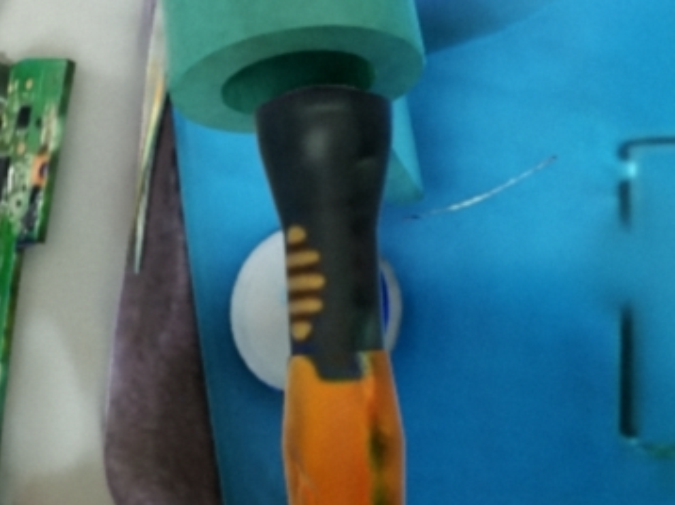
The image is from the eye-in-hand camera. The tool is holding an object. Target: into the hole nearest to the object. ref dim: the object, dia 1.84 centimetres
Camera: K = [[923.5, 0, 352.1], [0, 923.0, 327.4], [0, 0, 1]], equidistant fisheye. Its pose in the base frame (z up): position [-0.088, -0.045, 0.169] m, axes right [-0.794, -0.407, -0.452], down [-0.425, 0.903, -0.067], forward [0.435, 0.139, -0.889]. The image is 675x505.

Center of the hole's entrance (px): [298, 85]
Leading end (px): [322, 96]
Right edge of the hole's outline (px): [377, 74]
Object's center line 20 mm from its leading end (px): [331, 247]
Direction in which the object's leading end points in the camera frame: [-0.06, -1.00, 0.04]
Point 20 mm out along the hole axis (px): [320, 228]
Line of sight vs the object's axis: 73 degrees
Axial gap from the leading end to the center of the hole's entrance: 3 mm
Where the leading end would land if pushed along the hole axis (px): [319, 78]
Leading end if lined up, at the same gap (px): [301, 104]
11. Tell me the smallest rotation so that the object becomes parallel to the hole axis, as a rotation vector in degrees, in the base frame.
[3, 2, 8]
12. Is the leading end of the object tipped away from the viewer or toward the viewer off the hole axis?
Toward
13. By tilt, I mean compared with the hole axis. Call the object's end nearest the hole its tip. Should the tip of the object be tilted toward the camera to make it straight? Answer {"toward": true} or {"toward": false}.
{"toward": false}
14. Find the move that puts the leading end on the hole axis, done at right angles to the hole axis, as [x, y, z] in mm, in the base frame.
[2.6, 2.0, 0.0]
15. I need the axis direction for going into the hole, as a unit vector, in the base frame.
[0.60, -0.80, 0.00]
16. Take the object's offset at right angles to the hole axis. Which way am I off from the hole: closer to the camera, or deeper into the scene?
Closer to the camera.
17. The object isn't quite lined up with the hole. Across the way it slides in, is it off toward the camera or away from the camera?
toward
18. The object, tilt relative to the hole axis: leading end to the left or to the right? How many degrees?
5 degrees right
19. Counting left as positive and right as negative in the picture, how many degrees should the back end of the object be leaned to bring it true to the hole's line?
-5°
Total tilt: 8 degrees
